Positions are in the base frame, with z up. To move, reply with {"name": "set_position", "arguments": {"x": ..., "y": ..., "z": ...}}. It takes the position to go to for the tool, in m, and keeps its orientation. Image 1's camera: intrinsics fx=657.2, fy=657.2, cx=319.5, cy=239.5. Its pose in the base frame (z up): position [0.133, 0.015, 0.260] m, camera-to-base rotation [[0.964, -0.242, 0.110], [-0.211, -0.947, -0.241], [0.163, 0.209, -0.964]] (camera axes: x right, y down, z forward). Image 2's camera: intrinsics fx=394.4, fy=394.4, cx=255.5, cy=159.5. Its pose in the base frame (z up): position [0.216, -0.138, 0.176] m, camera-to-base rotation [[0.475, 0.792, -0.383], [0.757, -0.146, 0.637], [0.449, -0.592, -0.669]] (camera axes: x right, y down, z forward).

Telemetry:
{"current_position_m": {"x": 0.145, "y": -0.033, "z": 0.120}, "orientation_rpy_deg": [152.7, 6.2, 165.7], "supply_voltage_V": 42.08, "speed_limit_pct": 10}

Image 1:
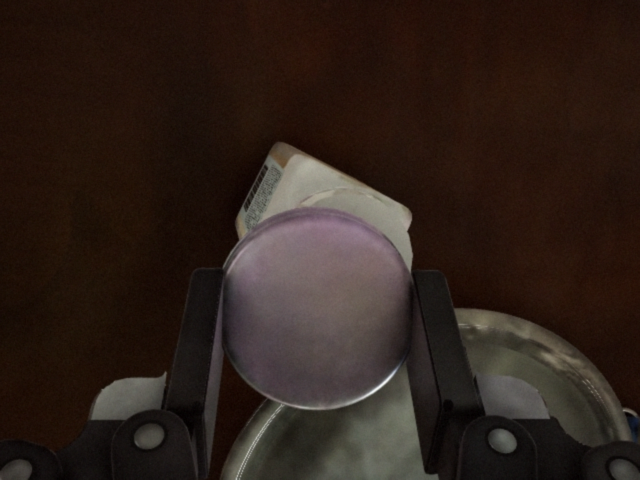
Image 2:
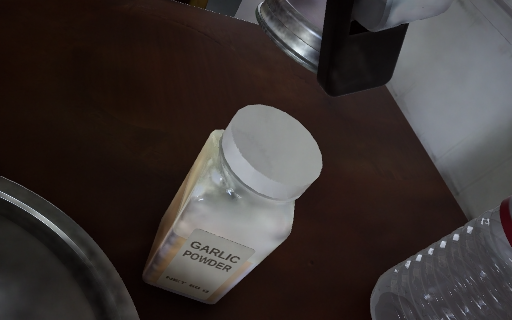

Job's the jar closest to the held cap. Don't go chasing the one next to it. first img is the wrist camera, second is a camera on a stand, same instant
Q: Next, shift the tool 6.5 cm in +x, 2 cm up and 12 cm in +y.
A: {"name": "set_position", "arguments": {"x": 0.210, "y": 0.087, "z": 0.140}}

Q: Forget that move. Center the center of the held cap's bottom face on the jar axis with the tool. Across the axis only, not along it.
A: {"name": "set_position", "arguments": {"x": 0.159, "y": -0.035, "z": 0.120}}
